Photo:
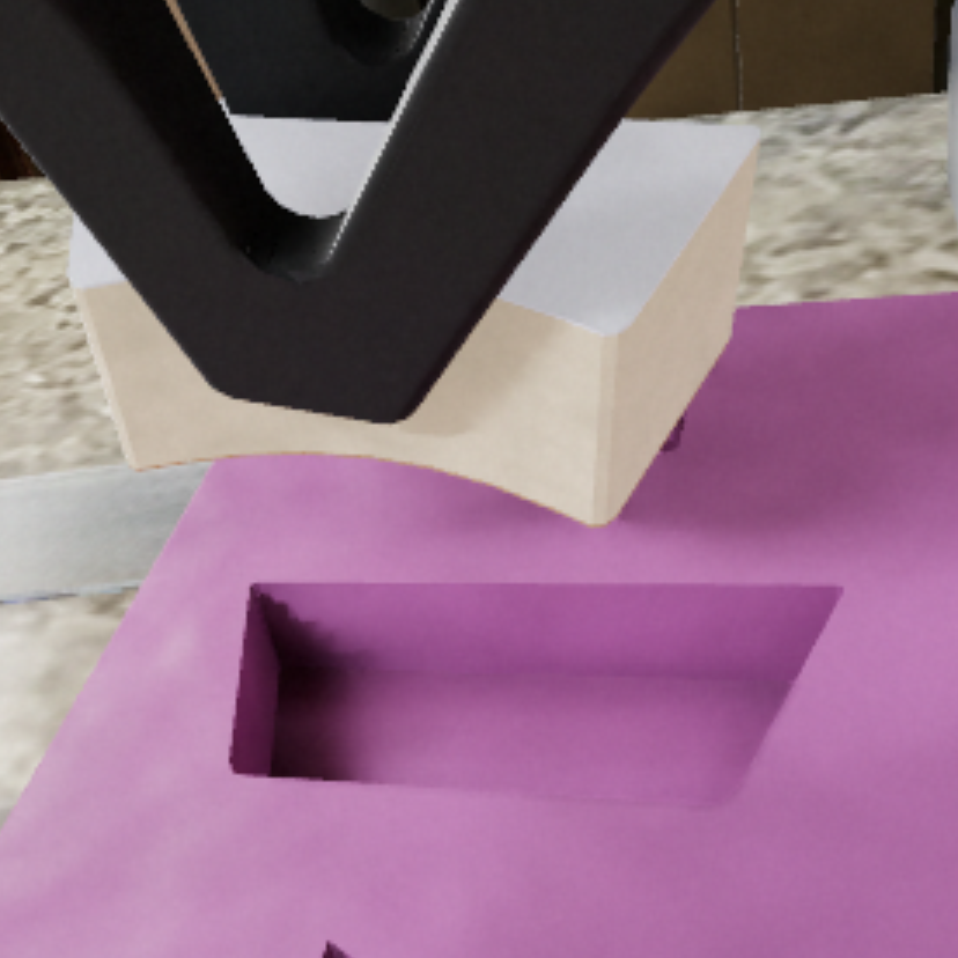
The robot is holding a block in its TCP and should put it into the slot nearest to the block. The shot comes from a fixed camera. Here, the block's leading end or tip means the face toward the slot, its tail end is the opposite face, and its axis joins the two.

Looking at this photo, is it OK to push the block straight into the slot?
No. Swing the block's tail end 5.9° to the left and 13.9° further from the camera, pivoting on its leading end. Shift the block 2.9 mm to the right and 9.2 mm nearer to the camera. Then push it straight in.
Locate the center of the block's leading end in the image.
(389, 398)
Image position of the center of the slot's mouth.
(493, 679)
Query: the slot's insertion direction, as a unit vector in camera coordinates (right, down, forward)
[0.26, 0.73, 0.63]
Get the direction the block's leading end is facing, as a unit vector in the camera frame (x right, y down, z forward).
[0.14, 0.57, 0.81]
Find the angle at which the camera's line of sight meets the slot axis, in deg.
48.0°
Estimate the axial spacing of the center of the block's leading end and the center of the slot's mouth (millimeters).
22.3 mm
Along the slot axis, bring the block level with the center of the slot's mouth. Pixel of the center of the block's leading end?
(442, 617)
